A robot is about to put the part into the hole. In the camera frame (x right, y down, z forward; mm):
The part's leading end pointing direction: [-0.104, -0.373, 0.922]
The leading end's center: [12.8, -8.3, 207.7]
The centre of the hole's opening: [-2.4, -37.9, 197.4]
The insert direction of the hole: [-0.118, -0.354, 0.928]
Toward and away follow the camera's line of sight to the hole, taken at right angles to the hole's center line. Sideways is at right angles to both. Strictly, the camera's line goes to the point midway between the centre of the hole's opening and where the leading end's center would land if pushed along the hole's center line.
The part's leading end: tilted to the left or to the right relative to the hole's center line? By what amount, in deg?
1° right

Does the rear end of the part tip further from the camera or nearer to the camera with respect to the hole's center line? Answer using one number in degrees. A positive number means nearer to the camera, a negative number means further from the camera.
-1

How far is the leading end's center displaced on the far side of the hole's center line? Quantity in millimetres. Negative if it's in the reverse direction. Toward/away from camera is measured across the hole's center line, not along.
35
